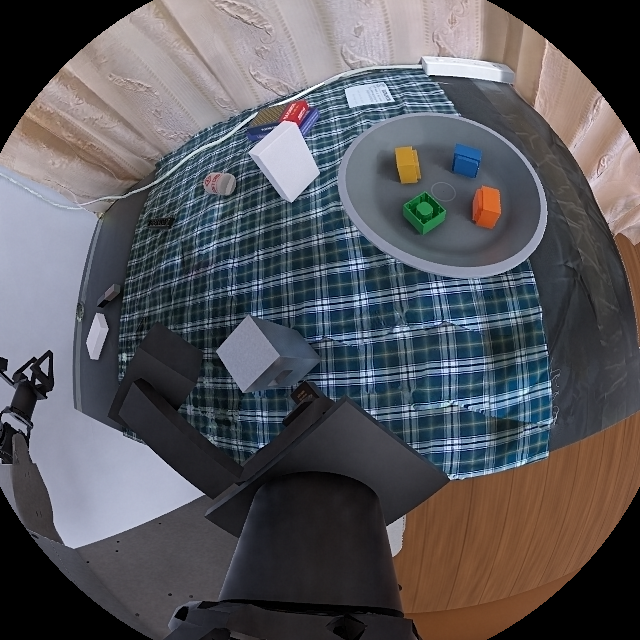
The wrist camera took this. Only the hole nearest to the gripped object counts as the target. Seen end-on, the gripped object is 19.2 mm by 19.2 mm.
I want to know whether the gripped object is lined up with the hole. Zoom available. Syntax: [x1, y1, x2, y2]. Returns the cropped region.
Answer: [230, 320, 330, 420]
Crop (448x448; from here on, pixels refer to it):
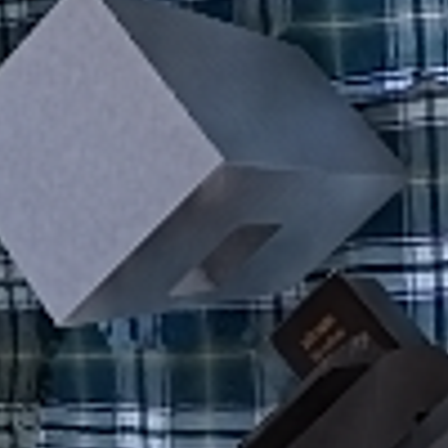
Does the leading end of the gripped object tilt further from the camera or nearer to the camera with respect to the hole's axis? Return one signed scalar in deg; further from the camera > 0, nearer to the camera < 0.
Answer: 9
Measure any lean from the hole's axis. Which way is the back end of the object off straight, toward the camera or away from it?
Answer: Toward the camera, by 9°.
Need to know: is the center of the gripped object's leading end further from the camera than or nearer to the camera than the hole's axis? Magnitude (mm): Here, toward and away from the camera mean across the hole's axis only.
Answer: Unclear from this view: somewhere between 4.0 mm nearer and 10.0 mm further. A closer look or another angle would help.
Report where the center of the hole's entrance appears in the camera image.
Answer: (226, 259)
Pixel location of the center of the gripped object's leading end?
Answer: (319, 304)
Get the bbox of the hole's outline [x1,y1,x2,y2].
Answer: [163, 223, 285, 297]
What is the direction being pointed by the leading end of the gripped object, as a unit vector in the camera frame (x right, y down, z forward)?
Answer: [-0.62, -0.63, 0.47]
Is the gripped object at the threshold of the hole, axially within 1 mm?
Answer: No
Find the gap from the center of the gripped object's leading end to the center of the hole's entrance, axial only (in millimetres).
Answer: 16.4
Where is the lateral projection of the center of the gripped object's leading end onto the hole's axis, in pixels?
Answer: (280, 328)
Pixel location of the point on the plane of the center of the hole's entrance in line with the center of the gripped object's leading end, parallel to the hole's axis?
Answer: (265, 237)
